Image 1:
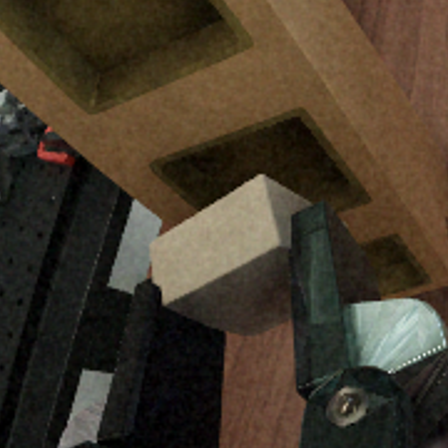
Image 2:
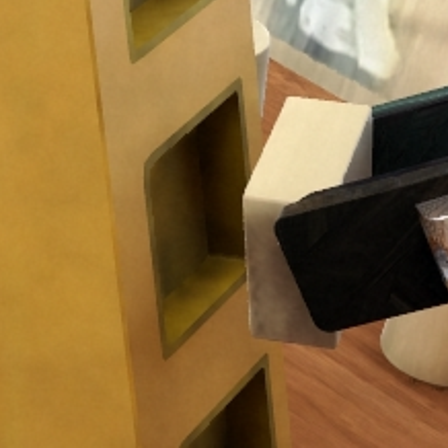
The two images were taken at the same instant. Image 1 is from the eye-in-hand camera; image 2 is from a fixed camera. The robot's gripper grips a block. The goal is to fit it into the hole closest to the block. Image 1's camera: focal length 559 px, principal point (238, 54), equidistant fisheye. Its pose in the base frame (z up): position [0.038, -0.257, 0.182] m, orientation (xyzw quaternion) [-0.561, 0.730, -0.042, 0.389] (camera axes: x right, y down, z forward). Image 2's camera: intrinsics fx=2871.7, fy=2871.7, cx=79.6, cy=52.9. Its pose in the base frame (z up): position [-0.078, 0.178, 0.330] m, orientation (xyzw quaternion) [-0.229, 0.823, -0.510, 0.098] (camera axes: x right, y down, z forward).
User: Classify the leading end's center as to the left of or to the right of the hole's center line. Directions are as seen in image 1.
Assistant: left
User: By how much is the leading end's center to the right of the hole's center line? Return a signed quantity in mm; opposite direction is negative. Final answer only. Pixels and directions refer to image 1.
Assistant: -3
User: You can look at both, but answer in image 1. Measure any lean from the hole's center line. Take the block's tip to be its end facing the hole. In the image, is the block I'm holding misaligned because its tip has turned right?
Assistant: No
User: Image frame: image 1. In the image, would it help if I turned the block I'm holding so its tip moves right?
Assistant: Yes
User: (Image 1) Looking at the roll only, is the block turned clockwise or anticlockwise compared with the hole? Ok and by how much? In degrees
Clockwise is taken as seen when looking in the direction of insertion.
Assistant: anticlockwise, 9 deg
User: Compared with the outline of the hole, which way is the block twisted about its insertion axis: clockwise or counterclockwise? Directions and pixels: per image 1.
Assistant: It's twisted counterclockwise.
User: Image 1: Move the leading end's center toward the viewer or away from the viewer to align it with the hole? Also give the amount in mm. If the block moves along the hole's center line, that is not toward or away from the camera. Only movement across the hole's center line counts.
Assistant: away, 1 mm
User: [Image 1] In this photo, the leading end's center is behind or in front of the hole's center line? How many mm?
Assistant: in front, 1 mm
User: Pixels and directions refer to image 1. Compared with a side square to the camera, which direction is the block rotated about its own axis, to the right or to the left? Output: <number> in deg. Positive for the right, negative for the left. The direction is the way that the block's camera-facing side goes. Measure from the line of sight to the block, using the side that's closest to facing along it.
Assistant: -34
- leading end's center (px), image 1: (248, 234)
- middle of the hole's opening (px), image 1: (262, 185)
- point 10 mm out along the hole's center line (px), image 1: (262, 225)
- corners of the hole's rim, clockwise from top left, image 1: (154, 166), (298, 115), (363, 200), (236, 236)
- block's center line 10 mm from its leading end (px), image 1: (257, 278)
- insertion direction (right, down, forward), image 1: [0.04, -0.67, 0.75]
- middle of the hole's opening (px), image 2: (202, 217)
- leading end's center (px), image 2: (268, 216)
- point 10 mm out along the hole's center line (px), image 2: (256, 224)
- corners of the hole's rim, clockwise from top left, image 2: (147, 167), (237, 89), (254, 263), (167, 348)
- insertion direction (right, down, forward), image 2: [-0.87, -0.09, 0.48]
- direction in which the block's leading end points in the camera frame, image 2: [-0.95, -0.10, 0.30]
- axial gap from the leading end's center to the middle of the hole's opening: 13 mm
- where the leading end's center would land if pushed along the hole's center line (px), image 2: (197, 207)
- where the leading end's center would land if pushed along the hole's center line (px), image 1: (250, 181)
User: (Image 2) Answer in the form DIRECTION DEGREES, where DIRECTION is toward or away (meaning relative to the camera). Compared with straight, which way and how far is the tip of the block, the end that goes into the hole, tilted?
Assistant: toward 12
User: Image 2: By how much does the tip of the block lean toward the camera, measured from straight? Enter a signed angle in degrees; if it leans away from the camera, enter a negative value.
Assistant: 12°
